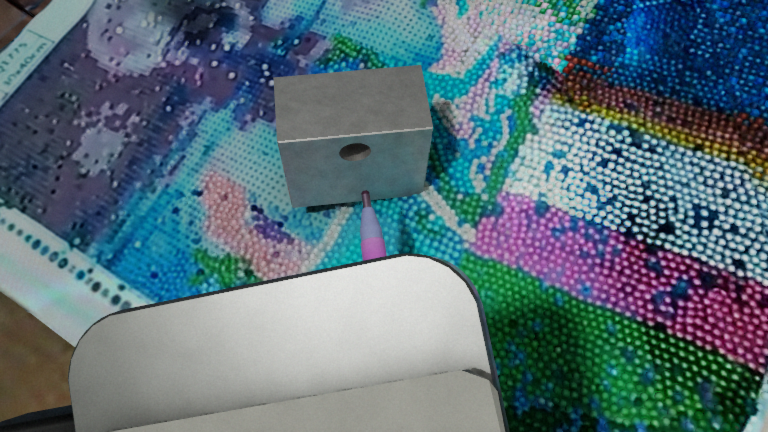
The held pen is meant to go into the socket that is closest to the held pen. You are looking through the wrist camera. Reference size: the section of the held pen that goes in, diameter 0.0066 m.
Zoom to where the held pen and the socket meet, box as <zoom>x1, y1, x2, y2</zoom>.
<zoom>280, 140, 440, 300</zoom>
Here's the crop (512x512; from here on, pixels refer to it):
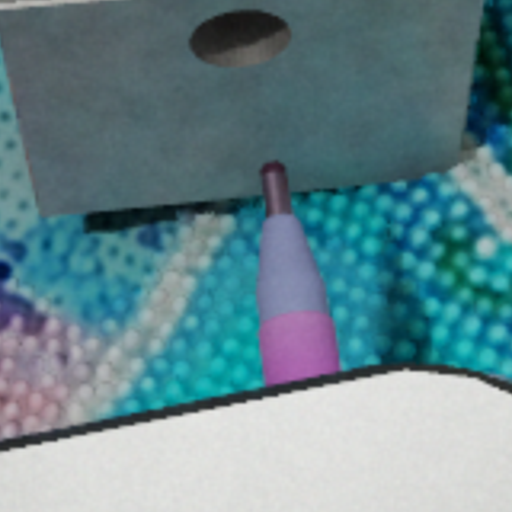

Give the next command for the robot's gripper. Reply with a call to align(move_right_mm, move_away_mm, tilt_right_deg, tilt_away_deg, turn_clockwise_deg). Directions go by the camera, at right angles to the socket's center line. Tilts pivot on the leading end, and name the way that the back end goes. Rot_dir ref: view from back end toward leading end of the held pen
align(-1.5, 0.4, -1, -5, 0)
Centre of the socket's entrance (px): (240, 39)
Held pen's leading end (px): (272, 165)
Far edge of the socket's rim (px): (244, 66)
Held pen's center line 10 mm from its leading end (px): (286, 261)
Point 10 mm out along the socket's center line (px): (251, 125)

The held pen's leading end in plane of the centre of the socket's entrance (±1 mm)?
No
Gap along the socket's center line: 15.1 mm
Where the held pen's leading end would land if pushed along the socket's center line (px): (255, 35)
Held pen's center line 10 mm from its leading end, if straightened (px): (284, 257)
